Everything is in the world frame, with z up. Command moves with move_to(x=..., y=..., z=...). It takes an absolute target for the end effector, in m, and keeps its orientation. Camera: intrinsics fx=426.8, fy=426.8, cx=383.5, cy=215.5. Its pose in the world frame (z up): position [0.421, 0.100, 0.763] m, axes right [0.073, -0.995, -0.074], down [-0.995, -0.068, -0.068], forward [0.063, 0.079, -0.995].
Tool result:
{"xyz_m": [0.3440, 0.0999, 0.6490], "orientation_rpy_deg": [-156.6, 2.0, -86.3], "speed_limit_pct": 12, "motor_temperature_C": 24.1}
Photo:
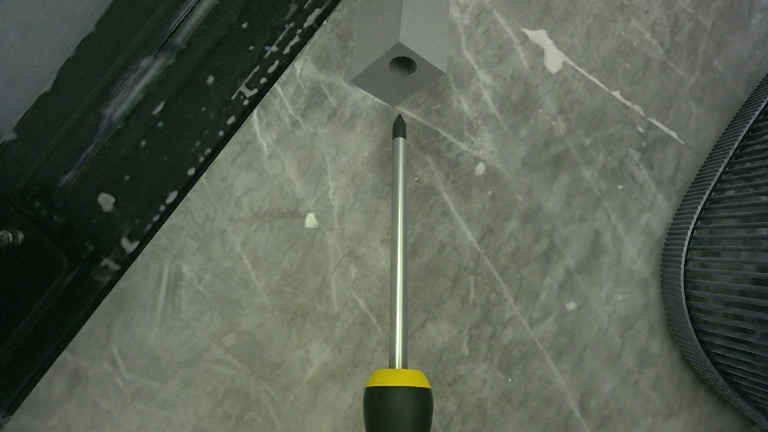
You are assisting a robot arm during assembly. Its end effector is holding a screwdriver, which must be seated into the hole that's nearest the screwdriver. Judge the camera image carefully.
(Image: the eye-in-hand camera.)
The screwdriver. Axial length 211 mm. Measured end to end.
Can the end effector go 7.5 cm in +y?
move_to(x=0.3440, y=0.1749, z=0.6490)

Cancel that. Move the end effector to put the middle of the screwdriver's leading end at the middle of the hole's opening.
move_to(x=0.3643, y=0.1000, z=0.6495)

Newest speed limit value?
12%
